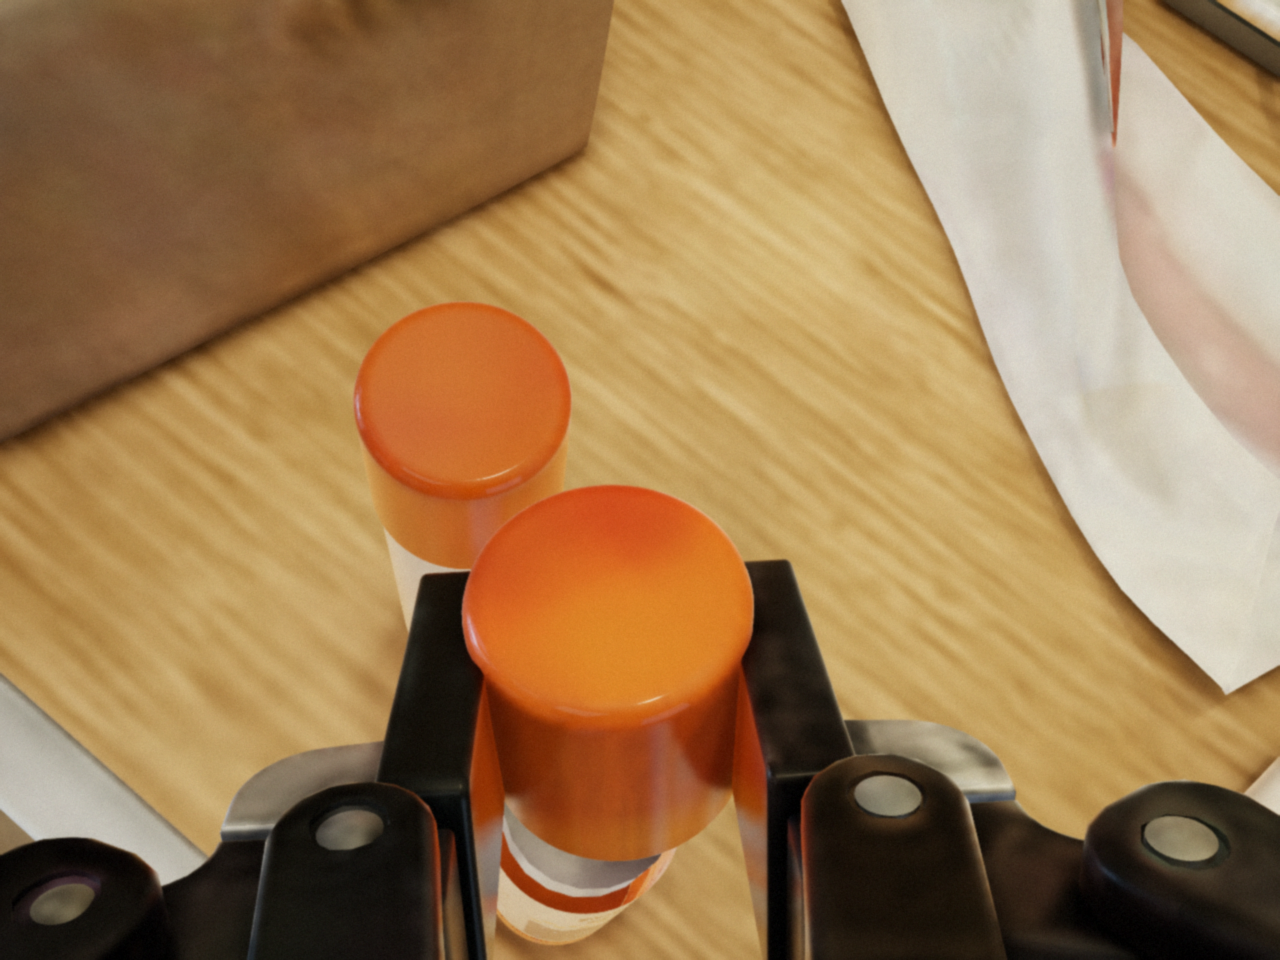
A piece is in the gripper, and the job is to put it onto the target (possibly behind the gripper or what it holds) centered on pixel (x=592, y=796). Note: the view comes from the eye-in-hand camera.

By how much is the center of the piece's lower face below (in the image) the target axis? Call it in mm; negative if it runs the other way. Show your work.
Lower end at (617, 741), target at (592, 796)
Gap along the axis ≈ 23.5 mm
Pushed straight on, it lands at (600, 778)
Its miss has a component of 18.2 px up in the image
Scale that way ≈ 8.46 px/mm
Offset = 18.2 / 8.46 = 2.2 mm
Final answer: -2.2
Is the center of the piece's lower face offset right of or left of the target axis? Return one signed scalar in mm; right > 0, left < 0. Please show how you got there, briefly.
Lower end at (617, 741), target at (592, 796)
Gap along the axis ≈ 23.5 mm
Pushed straight on, it lands at (600, 778)
Its miss has a component of 7.9 px right
Scale that way ≈ 8.34 px/mm
Offset = 7.9 / 8.34 = 0.9 mm
Final answer: +0.9
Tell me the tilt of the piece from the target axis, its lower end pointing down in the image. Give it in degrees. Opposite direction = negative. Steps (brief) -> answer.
Lower end at (617, 741)
20 mm back along its center line: (612, 638)
If it were straight, that would be at (637, 700)
The difference has a component of 64.2 px up in the image
At about 10.67 px/mm, that's 64.2 / 10.67 = 6.0 mm
Its top leans asin(6.0 / 20) = 17° that way, so its lower end points down in the image
Final answer: +17
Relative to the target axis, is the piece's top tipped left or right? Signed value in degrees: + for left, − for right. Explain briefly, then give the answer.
Lower end at (617, 741)
20 mm back along its center line: (612, 638)
If it were straight, that would be at (637, 700)
The difference has a component of 24.5 px left
At about 10.84 px/mm, that's 24.5 / 10.84 = 2.3 mm
Its top leans asin(2.3 / 20) = 7° that way, so its lower end points right
Final answer: +7
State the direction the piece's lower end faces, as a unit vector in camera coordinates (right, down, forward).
[0.01, 0.63, 0.78]
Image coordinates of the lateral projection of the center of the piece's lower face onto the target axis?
(608, 762)
